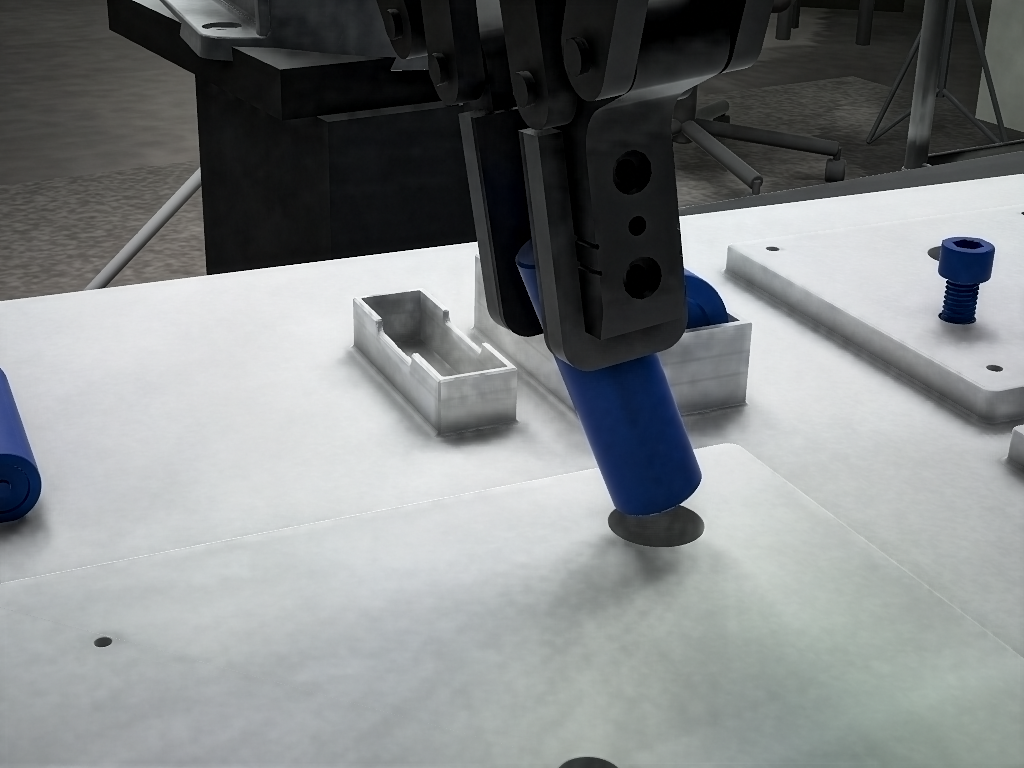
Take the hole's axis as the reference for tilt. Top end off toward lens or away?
toward
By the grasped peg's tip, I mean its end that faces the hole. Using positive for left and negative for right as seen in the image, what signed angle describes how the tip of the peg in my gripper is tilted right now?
-21.3°
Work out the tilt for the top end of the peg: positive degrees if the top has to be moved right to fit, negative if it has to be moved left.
+21.3°
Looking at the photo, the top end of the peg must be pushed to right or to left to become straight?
right
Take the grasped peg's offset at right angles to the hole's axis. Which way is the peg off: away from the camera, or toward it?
toward
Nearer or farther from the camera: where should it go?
farther
